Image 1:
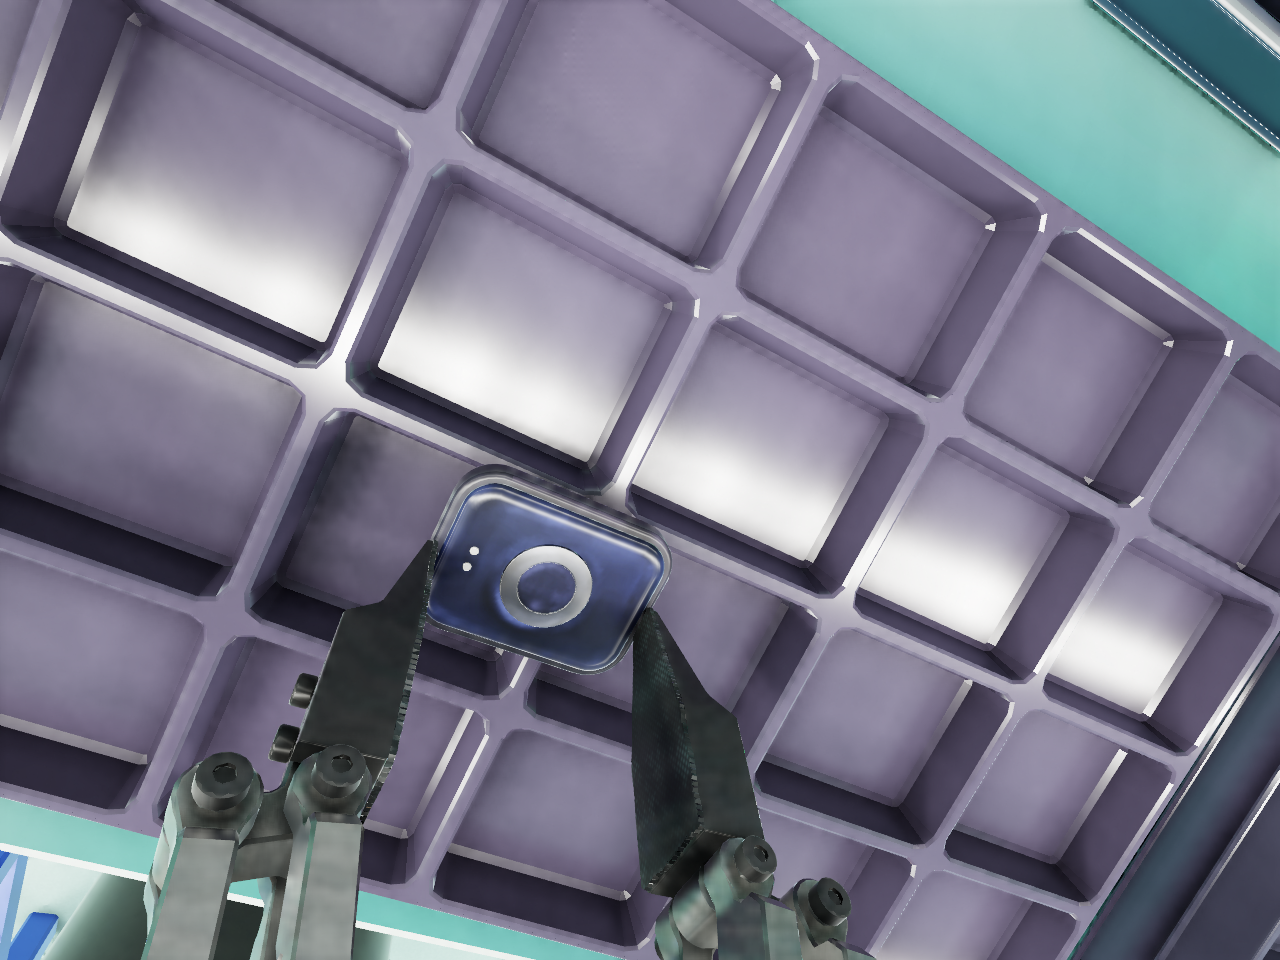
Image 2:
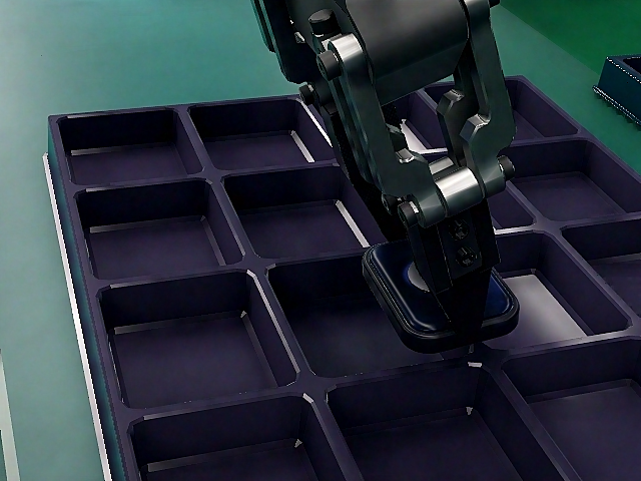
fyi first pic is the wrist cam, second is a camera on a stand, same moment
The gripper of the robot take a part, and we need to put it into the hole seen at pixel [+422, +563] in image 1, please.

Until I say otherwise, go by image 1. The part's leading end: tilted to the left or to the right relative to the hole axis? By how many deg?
0°
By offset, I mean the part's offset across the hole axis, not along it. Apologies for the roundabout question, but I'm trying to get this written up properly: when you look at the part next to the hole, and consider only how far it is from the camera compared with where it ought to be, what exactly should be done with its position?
Move it farther from the camera
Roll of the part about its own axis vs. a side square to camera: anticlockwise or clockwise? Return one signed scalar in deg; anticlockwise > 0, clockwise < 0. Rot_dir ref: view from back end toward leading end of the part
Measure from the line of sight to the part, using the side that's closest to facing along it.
-33
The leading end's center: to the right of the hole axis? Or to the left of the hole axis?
Right
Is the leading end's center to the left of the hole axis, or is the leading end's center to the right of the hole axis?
Right
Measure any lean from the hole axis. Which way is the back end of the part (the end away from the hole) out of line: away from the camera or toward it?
Away from the camera
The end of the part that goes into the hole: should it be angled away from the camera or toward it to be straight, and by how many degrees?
Away from the camera, 7°
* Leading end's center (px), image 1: (543, 565)
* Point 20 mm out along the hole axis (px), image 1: (414, 594)
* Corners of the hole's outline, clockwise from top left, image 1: (330, 399), (597, 516), (502, 705), (237, 613)
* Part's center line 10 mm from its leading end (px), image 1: (546, 586)
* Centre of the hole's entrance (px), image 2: (364, 307)
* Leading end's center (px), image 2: (438, 298)
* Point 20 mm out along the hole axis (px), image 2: (368, 258)
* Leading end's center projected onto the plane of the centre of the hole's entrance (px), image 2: (432, 339)
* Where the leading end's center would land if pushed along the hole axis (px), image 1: (538, 542)
